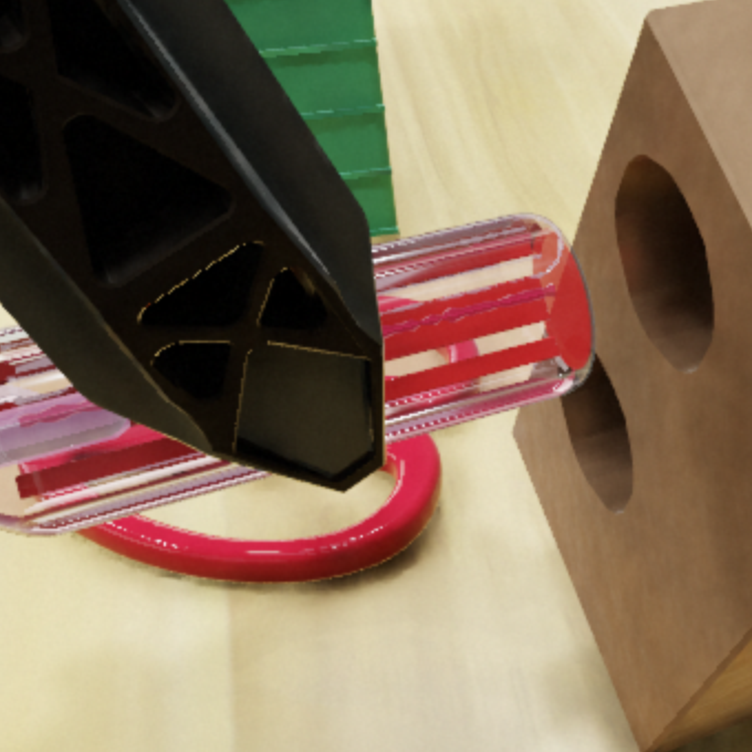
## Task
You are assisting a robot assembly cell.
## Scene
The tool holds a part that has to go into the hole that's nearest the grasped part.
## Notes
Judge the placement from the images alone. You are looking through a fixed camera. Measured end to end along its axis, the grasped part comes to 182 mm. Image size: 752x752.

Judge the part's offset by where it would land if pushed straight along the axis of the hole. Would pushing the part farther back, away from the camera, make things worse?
Yes

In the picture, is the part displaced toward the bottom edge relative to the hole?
Yes

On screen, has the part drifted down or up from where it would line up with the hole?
Down

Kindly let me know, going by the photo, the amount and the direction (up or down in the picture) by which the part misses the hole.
Down, 0.9 mm
